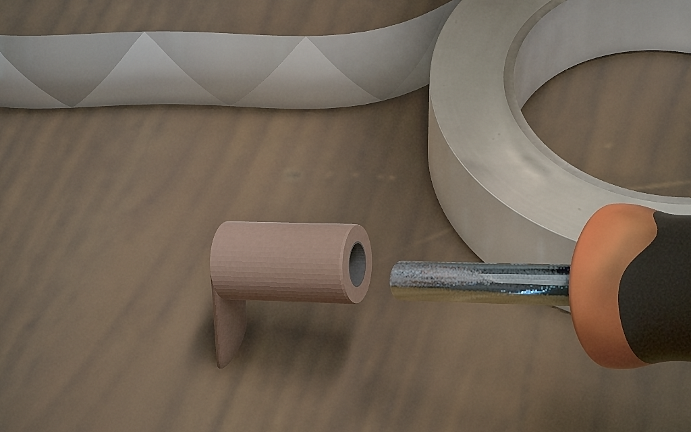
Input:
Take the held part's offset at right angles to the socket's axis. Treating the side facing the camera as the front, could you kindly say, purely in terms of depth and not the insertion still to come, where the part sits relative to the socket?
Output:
In front of it
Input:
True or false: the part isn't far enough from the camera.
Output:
True
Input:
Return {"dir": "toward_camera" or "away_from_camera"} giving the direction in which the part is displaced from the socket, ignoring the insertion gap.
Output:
{"dir": "toward_camera"}
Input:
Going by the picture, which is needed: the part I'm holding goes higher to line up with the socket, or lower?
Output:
higher
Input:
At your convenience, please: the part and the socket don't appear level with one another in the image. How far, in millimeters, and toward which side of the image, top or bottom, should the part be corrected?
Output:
Toward the top, 3.2 mm
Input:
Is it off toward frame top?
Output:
No
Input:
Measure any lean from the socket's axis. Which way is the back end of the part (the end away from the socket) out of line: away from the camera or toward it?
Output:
Toward it
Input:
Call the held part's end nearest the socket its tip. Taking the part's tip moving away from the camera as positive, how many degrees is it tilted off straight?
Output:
13.1°
